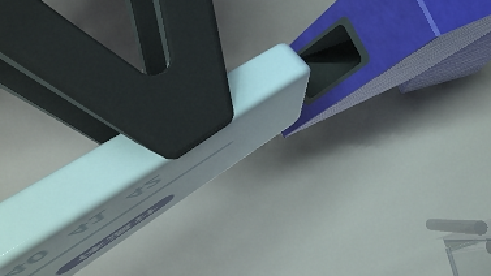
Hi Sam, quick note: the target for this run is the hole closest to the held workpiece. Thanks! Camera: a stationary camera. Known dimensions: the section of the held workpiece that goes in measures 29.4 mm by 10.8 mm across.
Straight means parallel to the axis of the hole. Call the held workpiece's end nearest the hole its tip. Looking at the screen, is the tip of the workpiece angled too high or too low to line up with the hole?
Too high
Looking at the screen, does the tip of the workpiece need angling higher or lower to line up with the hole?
Lower
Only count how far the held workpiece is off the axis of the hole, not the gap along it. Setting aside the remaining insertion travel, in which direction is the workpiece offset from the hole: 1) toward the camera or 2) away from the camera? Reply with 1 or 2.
1
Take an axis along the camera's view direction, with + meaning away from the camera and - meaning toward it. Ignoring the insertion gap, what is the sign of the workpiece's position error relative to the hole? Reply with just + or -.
-
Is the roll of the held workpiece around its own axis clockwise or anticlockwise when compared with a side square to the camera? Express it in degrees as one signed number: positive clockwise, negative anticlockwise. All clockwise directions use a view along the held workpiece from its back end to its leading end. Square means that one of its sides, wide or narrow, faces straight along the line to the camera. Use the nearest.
-20
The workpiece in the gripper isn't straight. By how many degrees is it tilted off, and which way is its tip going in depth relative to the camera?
7°, tip toward the camera
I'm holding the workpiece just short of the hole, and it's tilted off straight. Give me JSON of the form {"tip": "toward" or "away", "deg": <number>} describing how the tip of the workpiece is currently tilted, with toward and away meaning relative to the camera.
{"tip": "toward", "deg": 7}
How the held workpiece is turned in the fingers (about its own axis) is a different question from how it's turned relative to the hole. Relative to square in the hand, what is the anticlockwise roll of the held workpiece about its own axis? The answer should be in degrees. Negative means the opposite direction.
19
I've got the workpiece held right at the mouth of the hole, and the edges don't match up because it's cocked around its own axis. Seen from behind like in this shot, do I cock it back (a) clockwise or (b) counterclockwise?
a
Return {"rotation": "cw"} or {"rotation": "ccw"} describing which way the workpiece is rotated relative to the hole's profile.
{"rotation": "ccw"}
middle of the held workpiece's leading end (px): (294, 79)
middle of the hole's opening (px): (323, 61)
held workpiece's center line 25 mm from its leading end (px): (202, 137)
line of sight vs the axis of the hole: 57°
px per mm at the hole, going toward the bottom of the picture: 3.9
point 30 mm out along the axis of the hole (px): (215, 103)
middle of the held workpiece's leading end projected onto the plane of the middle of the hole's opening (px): (328, 66)
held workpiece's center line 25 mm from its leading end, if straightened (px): (196, 117)
